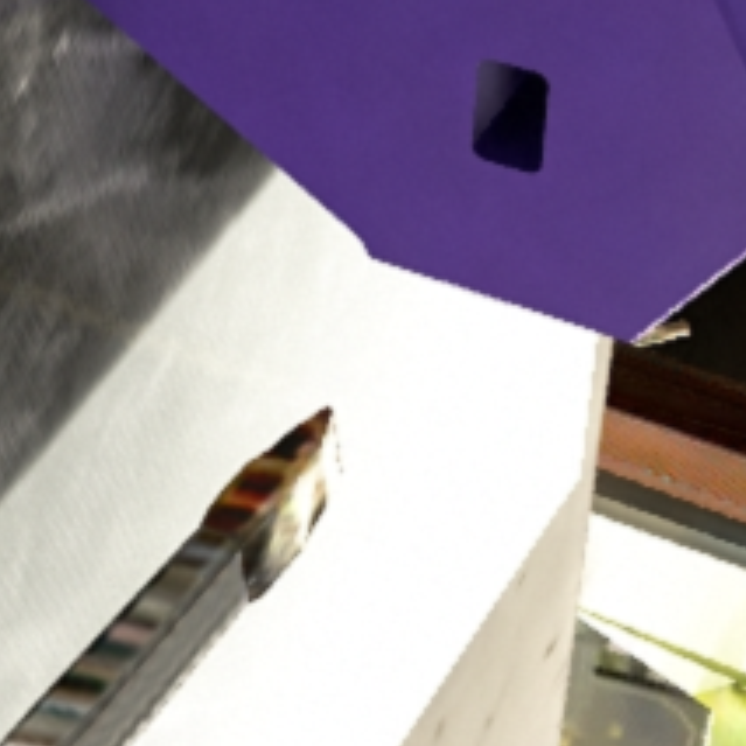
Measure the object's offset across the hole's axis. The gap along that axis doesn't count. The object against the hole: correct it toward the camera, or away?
away
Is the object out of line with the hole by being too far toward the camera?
Yes
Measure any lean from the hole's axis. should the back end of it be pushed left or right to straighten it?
right
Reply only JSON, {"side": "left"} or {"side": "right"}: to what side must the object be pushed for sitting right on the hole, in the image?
{"side": "left"}
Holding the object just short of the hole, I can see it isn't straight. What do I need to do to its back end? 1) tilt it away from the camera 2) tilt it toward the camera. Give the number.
2
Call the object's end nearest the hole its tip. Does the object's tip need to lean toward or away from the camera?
It needs to lean away from the camera.
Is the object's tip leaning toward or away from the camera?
It's leaning toward the camera.
